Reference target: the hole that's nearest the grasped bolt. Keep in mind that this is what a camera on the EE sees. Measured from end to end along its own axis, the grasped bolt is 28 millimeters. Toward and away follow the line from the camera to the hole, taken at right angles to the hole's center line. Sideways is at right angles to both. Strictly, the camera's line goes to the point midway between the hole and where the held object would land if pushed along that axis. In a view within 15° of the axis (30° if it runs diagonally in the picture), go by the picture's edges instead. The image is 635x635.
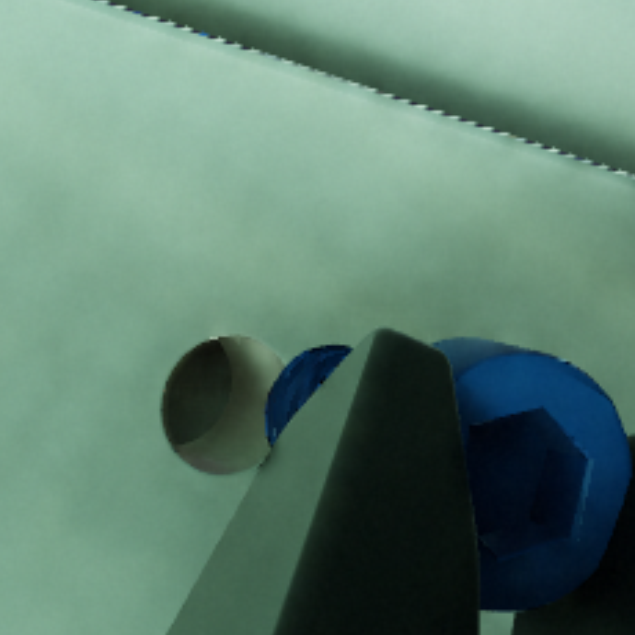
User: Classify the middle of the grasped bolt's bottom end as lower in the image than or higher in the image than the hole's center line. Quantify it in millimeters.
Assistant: 1.6 mm higher
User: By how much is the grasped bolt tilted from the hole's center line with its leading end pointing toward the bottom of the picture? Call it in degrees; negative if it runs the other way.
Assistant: 0
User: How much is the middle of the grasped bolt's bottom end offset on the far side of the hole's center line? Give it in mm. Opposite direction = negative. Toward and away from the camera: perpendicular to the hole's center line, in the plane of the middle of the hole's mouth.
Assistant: 0.6
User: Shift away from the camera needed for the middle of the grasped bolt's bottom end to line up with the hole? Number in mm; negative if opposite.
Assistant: -0.6
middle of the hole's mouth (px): (229, 404)
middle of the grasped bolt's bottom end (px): (324, 411)
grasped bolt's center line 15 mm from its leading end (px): (418, 445)
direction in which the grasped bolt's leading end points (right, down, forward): [-0.42, 0.08, 0.91]
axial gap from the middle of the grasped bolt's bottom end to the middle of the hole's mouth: 15.8 mm
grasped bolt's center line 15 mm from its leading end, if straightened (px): (416, 443)
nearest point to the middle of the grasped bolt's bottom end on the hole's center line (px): (306, 434)
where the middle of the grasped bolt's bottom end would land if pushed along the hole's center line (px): (245, 384)
